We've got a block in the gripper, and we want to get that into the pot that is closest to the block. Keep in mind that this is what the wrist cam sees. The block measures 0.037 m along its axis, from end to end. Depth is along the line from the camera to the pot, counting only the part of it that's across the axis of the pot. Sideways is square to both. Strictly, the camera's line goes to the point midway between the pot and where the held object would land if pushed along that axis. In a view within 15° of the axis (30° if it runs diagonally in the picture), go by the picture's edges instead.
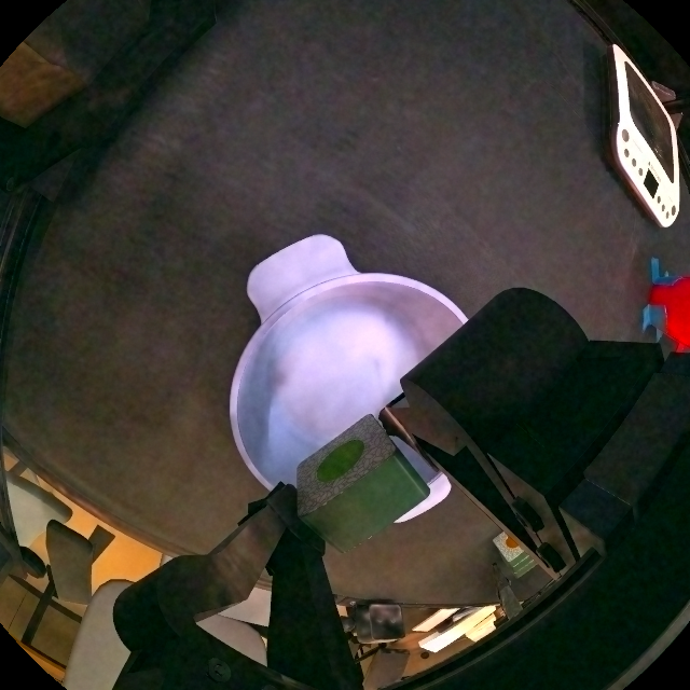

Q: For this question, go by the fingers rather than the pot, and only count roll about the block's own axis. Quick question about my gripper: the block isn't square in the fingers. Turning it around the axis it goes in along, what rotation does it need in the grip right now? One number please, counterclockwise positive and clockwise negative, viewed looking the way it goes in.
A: 3°
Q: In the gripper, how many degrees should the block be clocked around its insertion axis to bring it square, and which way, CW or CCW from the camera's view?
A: 3° CCW
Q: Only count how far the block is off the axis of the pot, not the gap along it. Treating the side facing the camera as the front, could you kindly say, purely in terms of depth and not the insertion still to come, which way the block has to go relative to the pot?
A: Toward the front
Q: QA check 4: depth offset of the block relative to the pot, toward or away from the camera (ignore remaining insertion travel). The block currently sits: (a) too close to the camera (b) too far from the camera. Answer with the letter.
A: b
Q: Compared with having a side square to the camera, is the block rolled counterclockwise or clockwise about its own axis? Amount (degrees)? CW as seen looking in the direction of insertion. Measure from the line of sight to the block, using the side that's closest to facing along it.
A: 19° counterclockwise
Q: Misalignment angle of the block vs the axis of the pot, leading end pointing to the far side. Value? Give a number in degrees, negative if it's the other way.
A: 9
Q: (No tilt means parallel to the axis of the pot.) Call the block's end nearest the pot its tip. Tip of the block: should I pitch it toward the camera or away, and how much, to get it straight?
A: Toward, 9°
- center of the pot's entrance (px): x=371, y=417
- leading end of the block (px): x=348, y=457
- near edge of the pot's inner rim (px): x=322, y=291
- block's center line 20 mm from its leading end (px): x=357, y=481
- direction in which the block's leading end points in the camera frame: [-0.14, -0.09, 0.99]
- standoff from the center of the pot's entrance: 12.5 mm
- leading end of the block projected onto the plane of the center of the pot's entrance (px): x=343, y=441
